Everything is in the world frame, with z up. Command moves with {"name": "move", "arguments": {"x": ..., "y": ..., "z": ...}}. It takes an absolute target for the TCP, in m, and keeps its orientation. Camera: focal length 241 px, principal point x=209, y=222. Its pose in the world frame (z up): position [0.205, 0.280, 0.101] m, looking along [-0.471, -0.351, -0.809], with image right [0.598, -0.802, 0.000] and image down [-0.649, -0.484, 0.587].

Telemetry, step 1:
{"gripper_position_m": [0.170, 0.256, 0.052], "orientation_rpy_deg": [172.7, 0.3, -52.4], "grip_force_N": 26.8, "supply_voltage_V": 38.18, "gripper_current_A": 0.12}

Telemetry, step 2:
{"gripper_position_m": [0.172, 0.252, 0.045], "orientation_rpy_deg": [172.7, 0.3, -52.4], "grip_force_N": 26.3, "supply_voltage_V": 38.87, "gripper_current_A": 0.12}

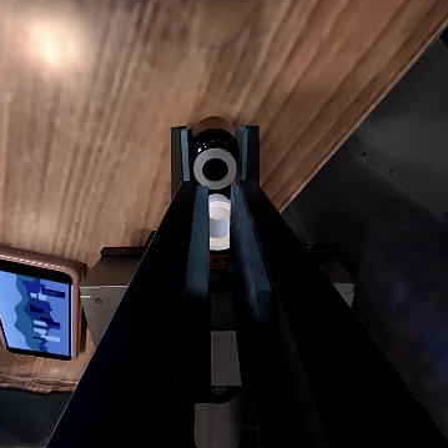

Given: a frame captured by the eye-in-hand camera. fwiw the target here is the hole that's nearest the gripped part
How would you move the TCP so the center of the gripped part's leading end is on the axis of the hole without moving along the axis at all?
{"name": "move", "arguments": {"x": 0.172, "y": 0.252, "z": 0.045}}
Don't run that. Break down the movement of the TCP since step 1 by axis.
[0.002, -0.004, -0.007]
